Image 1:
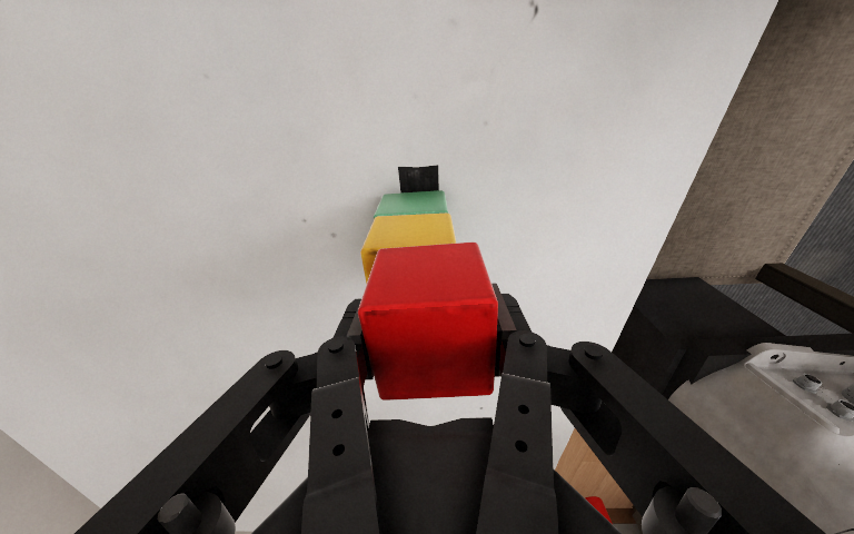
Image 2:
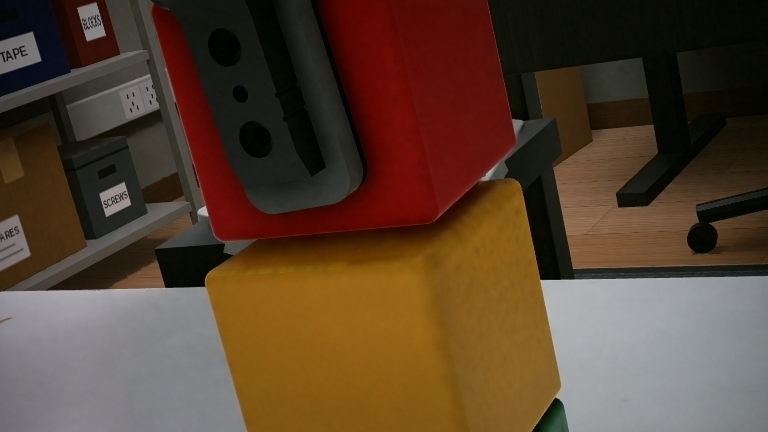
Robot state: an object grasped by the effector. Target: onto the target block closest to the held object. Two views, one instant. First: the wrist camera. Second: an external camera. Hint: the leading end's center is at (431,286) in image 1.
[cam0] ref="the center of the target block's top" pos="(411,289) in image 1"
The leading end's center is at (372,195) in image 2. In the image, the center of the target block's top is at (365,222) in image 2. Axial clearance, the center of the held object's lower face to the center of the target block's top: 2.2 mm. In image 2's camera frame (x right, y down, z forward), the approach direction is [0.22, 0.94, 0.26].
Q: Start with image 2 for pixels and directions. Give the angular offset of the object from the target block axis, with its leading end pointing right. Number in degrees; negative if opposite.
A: 0
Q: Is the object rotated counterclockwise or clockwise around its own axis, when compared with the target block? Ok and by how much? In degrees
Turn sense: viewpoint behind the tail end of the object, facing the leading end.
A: 2° counterclockwise
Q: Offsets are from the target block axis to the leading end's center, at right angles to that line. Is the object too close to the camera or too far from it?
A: Too far
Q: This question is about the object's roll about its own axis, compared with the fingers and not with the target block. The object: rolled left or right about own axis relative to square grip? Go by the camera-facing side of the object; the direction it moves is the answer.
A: Right
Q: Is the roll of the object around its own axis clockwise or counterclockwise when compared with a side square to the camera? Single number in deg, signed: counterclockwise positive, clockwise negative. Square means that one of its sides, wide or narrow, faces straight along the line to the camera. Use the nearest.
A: -29
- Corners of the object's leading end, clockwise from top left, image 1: (377,247), (477,240), (477,319), (392,324)
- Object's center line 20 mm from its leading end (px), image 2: (348,98)
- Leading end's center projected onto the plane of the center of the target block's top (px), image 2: (374,206)
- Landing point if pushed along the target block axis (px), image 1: (431,283)
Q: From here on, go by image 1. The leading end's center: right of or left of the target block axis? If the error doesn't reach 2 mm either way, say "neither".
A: Right
